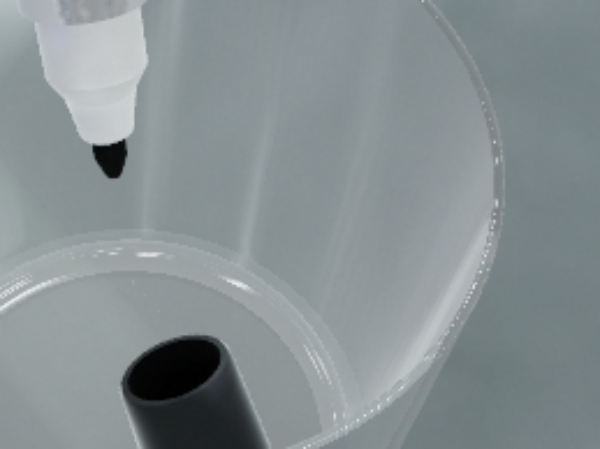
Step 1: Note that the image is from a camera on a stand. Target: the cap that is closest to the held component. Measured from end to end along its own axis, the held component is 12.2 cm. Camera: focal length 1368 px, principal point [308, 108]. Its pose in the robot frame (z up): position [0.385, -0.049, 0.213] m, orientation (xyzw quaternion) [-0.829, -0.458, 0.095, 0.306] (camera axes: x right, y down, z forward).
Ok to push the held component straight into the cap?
Not yet. Tilt the held component's back end 10° left and 4° away from the camera, pivoting on its leading end. Shift the held component 2.9 mm away from the camera. Then push it straight in.
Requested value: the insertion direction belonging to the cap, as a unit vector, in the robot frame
[0.58, 0.05, -0.81]
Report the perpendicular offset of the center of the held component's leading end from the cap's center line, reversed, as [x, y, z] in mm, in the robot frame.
[-2.6, -0.8, -1.9]
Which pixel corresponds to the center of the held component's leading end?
[114, 177]
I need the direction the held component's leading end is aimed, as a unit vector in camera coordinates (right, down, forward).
[0.08, 0.89, 0.44]
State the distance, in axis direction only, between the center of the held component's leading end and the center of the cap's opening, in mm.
31.5 mm
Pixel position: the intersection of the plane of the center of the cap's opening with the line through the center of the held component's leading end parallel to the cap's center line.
[189, 374]
